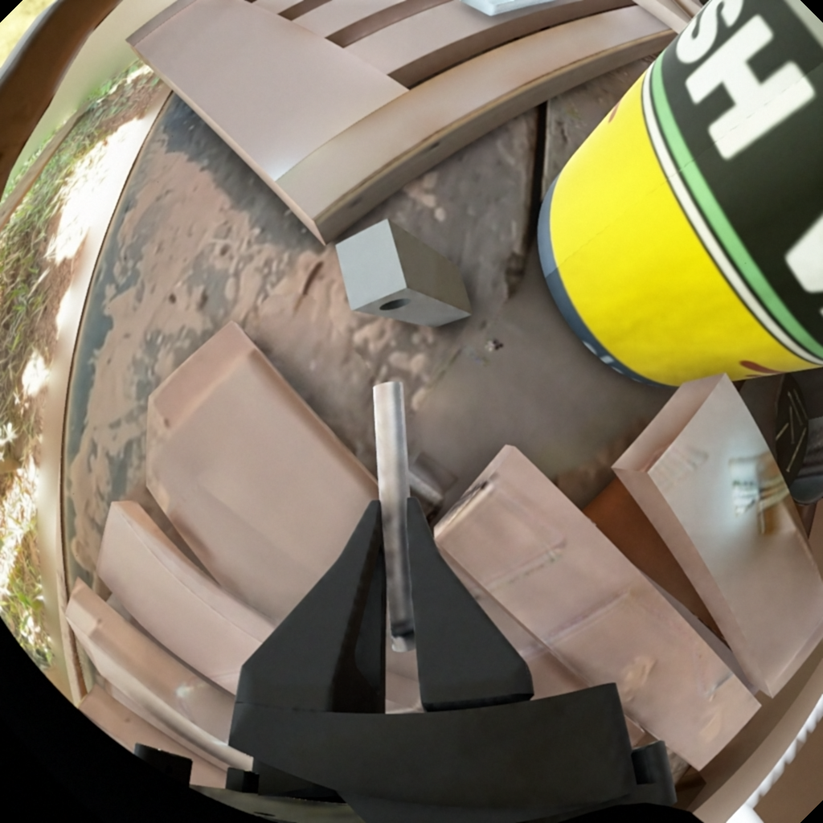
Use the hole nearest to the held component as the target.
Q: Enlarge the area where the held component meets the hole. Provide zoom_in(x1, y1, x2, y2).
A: zoom_in(250, 280, 470, 500)
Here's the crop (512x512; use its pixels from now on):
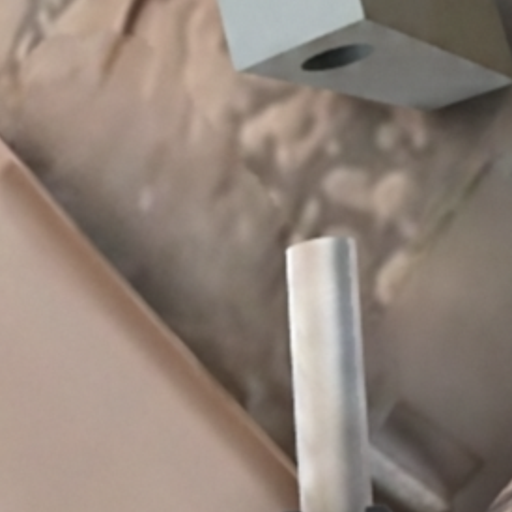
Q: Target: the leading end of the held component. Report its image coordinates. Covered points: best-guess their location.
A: (321, 242)
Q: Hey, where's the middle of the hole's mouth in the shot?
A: (337, 57)
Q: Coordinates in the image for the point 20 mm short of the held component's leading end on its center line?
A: (329, 371)
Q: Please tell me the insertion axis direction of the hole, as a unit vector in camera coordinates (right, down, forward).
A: [-0.25, -0.97, 0.00]
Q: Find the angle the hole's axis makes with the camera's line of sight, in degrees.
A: 74
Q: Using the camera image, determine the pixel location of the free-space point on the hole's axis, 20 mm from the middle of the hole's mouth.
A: (370, 179)
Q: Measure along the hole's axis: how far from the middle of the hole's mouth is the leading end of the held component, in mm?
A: 27 mm
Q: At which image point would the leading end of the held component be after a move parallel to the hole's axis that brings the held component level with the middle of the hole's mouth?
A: (278, 75)
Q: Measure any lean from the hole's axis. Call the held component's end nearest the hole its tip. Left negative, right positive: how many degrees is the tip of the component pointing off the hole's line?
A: 10°
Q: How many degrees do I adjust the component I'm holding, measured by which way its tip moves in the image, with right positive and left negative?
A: -10°
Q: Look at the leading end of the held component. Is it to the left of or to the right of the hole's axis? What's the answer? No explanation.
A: left
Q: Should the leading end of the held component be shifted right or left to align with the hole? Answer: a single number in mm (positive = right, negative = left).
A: +10
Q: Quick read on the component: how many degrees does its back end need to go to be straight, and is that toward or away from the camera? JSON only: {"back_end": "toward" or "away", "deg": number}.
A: {"back_end": "away", "deg": 12}
